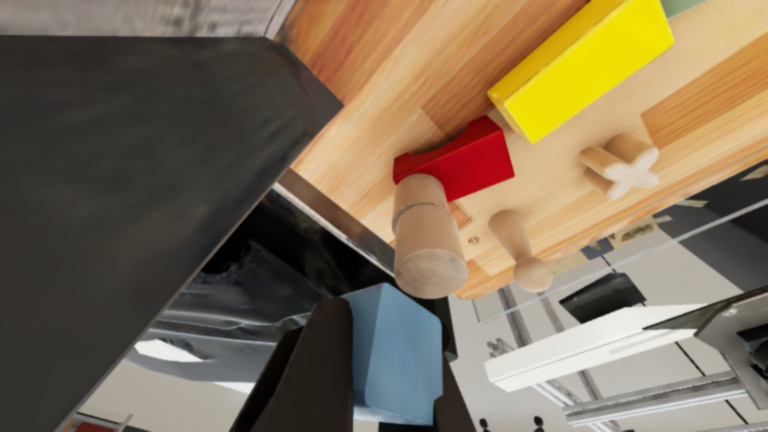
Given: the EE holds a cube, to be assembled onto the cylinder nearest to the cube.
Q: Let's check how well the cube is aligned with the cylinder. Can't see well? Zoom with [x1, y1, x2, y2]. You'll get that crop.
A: [250, 162, 520, 432]
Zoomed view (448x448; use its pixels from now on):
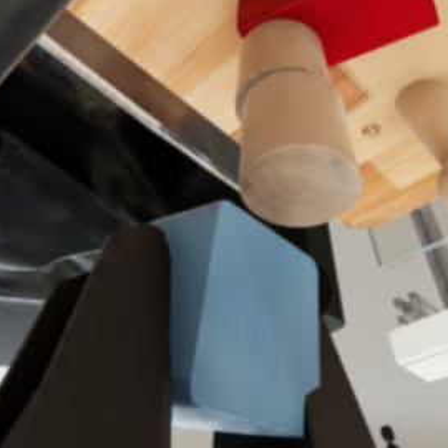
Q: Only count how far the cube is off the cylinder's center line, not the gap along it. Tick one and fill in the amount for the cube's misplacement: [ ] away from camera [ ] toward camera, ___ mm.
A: Toward camera, 2 mm
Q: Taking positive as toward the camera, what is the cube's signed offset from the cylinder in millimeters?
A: +2 mm
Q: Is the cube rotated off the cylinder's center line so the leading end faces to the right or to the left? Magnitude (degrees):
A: Right, 5°
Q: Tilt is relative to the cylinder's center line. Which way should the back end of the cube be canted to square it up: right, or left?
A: It should be canted right.
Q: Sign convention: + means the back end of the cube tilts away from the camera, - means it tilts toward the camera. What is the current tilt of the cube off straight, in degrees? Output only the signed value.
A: +11
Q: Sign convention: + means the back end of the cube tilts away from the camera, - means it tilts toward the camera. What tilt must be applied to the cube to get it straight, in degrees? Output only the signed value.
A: -11
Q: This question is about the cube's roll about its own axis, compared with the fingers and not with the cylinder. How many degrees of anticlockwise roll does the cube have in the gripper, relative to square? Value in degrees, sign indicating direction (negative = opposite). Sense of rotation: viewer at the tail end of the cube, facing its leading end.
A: -10
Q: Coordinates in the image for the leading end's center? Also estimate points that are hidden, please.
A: [216, 244]
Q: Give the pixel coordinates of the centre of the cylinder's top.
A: [299, 191]
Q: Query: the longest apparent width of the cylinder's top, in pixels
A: 123 px
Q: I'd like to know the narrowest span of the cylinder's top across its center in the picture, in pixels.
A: 81 px
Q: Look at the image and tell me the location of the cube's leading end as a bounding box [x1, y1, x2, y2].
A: [117, 194, 317, 279]
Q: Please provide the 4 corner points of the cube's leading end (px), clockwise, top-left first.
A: [117, 227], [220, 194], [317, 261], [213, 279]
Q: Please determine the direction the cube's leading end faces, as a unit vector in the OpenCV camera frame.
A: [0.14, -0.73, 0.67]
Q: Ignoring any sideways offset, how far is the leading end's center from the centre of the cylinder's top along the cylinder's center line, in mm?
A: 16 mm
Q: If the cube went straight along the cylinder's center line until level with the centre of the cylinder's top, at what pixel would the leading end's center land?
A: [221, 186]
